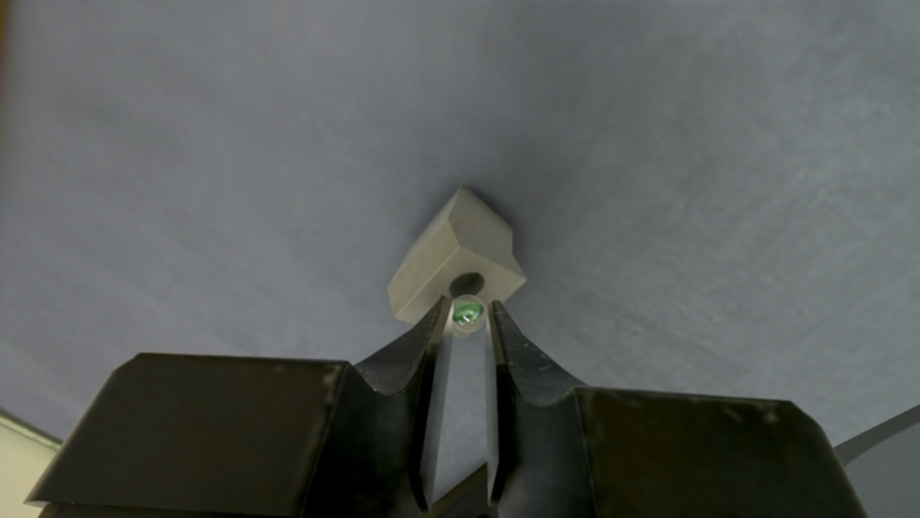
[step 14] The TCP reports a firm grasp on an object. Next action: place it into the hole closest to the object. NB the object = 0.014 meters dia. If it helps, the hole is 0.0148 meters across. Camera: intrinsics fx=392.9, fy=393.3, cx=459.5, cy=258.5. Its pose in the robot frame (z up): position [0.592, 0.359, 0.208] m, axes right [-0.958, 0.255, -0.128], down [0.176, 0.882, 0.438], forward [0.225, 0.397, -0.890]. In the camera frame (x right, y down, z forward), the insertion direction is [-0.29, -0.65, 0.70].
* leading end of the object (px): [462, 298]
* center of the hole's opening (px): [466, 286]
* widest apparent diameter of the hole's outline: 38 px
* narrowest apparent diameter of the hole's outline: 24 px
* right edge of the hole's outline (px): [484, 278]
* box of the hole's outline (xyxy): [448, 272, 484, 299]
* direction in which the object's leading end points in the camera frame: [-0.28, -0.77, 0.58]
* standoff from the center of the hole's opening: 4.5 mm
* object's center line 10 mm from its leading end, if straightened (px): [470, 317]
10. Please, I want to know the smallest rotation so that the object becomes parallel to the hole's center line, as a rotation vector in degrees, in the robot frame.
[9, -2, 4]
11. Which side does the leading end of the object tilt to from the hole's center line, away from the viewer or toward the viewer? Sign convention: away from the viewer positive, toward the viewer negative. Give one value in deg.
-9
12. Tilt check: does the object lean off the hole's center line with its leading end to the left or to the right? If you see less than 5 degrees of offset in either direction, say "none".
none
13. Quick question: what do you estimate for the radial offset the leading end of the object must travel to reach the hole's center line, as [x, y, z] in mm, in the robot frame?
[-3.2, -0.7, -0.9]
